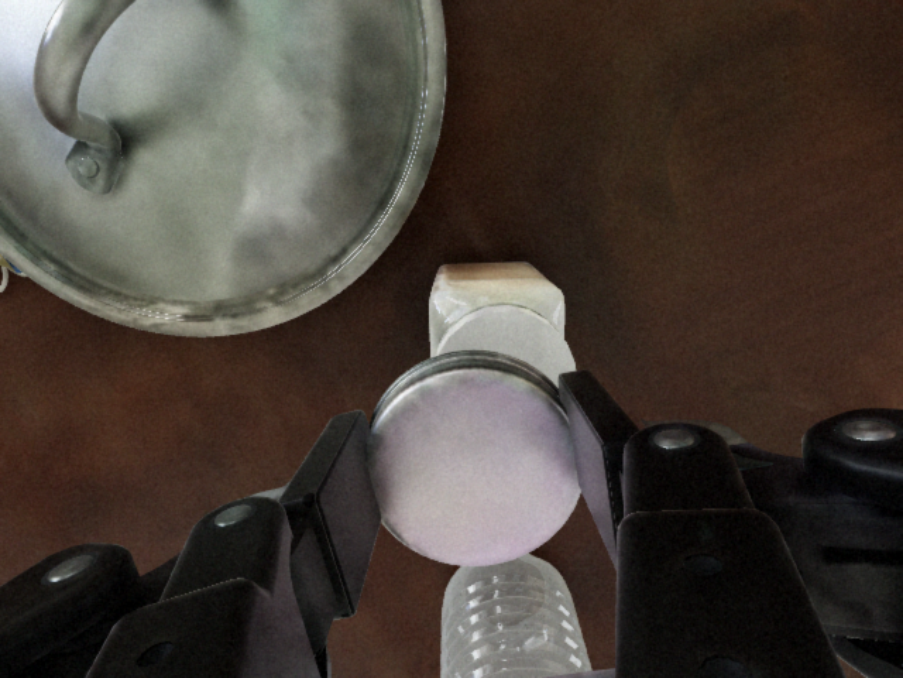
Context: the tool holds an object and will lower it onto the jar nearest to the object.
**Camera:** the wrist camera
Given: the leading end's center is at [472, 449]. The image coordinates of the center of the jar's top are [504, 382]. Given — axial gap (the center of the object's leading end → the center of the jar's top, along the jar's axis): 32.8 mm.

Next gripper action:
Shift the object 10 mm right and 2 mm closer to the camera. Then push it straight on.
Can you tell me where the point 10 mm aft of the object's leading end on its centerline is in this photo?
[473, 472]
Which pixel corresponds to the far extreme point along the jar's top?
[515, 447]
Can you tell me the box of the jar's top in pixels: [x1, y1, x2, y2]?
[433, 311, 576, 448]
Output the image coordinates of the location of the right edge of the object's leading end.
[578, 433]
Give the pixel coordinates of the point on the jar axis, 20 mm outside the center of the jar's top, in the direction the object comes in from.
[512, 409]
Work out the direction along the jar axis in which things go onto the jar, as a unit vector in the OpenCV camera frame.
[0.01, -0.25, 0.97]
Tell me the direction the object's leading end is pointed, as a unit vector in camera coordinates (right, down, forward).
[0.02, -0.26, 0.96]
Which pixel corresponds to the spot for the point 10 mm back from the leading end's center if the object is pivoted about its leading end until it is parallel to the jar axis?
[474, 472]
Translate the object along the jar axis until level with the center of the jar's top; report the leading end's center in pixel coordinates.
[468, 395]
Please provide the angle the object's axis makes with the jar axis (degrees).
2°
